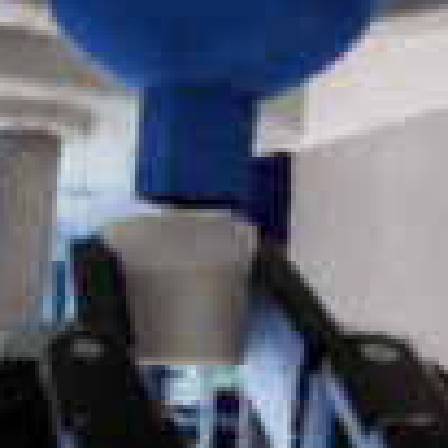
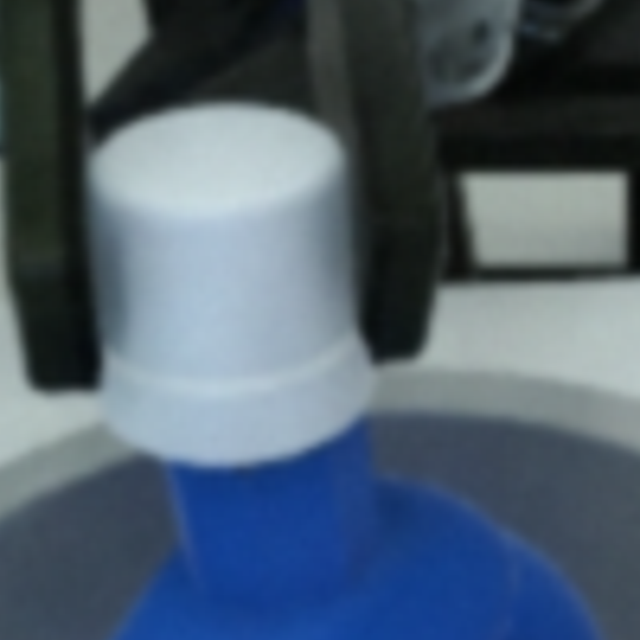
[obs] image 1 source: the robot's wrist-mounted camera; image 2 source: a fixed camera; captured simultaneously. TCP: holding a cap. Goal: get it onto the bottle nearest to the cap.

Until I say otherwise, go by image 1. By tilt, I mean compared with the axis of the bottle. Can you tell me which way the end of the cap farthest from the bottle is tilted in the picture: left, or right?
Right

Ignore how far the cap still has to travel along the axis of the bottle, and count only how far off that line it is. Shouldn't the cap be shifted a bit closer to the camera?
Yes

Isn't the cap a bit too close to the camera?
No

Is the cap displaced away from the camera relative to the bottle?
Yes

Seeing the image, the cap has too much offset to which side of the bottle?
The left

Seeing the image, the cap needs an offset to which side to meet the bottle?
The right
